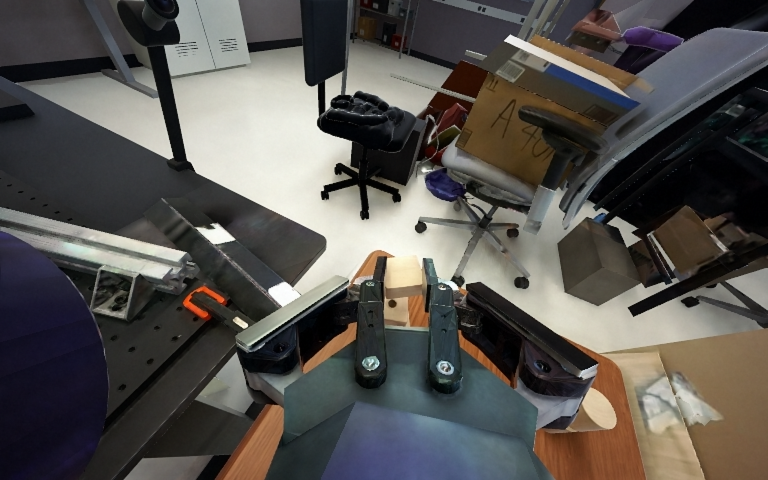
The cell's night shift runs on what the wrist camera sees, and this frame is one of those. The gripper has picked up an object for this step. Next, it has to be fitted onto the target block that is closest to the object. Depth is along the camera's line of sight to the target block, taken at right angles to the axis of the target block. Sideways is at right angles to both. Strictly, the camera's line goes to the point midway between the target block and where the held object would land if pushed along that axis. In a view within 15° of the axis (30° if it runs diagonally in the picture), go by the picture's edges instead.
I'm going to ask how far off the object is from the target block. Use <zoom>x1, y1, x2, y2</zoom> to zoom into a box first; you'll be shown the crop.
<zoom>340, 220, 450, 330</zoom>
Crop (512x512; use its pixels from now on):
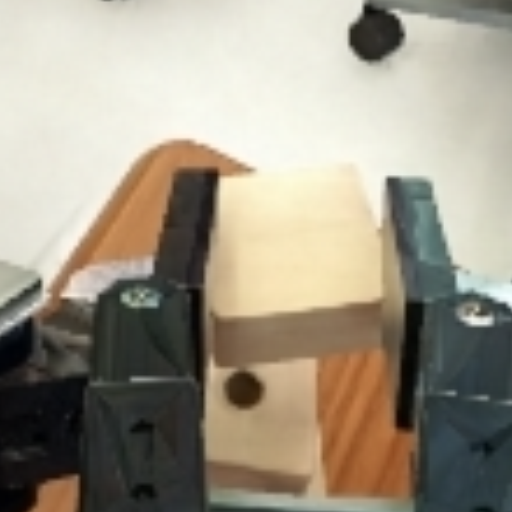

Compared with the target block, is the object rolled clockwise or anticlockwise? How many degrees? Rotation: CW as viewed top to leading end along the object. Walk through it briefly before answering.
Across its leading end, its midline runs from (199, 299) to (370, 277)
Matched to the target block, that would run from (198, 283) to (372, 292)
So it's rolled about 12° anticlockwise
=> anticlockwise, 12 deg

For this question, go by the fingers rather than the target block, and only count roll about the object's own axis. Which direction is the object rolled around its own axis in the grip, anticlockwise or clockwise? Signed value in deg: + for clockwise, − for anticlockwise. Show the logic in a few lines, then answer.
Across its leading end, its midline runs from (199, 299) to (370, 277)
Square in the fingers, that would run from (198, 283) to (372, 292)
So it's rolled about 12° anticlockwise
=> -12

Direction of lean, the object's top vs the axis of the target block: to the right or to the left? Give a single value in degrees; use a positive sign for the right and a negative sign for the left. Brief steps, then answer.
Leading end at (285, 288)
10 mm back along its center line: (287, 252)
If it were straight, that would be at (298, 256)
The difference has a component of 12.2 px to the left
At about 6.1 px/mm, that's 12.2 / 6.1 = 2.0 mm
Its top leans asin(2.0 / 10) = 12° that way, so its leading end points to the right
=> -12

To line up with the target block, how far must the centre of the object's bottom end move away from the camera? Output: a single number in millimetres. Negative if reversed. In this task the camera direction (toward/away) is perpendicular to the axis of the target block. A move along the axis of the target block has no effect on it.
-1.5

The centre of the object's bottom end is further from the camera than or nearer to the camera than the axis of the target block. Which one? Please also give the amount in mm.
further, 1.5 mm

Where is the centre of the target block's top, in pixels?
(244, 389)

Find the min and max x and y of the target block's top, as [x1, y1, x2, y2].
[160, 308, 319, 476]

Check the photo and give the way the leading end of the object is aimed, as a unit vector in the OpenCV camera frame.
[0.02, 0.72, 0.70]

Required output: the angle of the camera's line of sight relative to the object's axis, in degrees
36 deg

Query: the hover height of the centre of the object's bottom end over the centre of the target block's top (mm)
34.8 mm

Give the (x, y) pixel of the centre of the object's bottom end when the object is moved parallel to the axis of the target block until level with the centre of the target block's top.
(245, 381)

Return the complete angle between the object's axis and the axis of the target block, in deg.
11 deg
